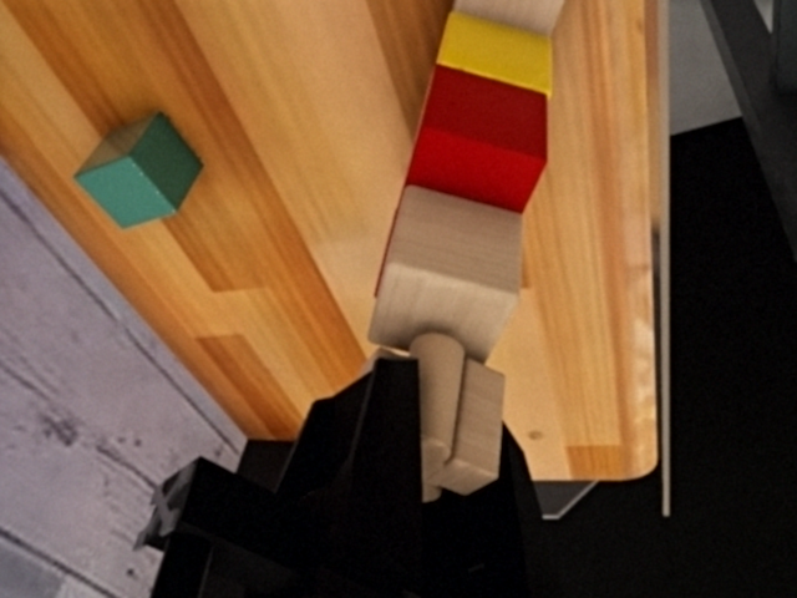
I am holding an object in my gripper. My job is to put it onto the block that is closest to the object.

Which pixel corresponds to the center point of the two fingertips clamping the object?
(420, 412)
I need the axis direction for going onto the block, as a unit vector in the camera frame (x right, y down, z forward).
[0.15, -0.74, 0.66]
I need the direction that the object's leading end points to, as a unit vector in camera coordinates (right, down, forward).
[0.17, -0.75, 0.63]
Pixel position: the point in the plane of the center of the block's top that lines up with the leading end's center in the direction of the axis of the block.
(434, 358)
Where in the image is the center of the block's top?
(438, 324)
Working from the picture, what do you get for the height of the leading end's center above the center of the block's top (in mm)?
3.3 mm
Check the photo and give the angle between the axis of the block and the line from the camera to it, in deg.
50.6°
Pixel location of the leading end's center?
(432, 369)
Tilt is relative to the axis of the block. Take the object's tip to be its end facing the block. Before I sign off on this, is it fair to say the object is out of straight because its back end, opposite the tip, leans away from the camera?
Yes
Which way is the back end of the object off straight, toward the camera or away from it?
Away from the camera, by 1.6°.
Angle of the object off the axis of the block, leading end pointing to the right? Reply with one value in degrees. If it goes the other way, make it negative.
1.4
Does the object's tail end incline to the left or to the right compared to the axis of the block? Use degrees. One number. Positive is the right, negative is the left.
-1.4
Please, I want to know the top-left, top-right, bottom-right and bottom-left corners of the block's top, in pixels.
(386, 266), (521, 299), (481, 374), (365, 345)
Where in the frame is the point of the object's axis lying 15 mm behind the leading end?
(423, 425)
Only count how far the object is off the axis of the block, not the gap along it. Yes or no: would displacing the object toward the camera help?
Yes
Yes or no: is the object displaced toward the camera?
No
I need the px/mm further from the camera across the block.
2.8
